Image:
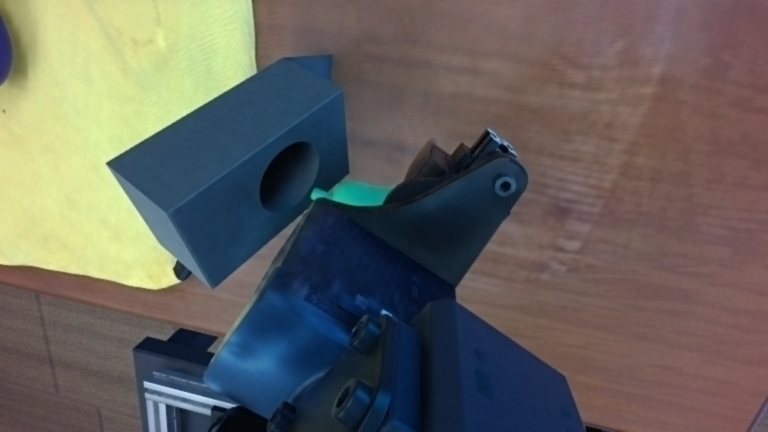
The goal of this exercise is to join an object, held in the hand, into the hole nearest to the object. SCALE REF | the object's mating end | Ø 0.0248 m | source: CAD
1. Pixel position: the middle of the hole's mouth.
(290, 178)

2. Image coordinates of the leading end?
(312, 192)

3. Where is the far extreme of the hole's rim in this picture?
(309, 190)

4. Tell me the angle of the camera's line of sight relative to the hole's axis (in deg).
55

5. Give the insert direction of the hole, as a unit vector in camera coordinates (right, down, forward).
[-0.78, -0.49, 0.38]

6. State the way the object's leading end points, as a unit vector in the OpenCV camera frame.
[-0.90, -0.38, -0.22]

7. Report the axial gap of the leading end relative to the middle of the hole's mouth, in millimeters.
3

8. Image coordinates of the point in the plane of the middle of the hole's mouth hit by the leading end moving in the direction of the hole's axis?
(305, 188)

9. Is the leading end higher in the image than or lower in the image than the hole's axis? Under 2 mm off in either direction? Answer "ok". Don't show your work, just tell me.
ok

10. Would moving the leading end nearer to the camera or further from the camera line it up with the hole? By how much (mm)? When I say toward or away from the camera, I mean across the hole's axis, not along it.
11 mm nearer

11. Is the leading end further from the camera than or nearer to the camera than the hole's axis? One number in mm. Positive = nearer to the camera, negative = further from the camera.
-11

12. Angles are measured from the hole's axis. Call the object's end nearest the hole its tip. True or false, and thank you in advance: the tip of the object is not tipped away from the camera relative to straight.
True

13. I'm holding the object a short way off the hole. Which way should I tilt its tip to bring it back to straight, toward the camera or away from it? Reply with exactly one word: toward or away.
away

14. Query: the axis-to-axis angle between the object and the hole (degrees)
37
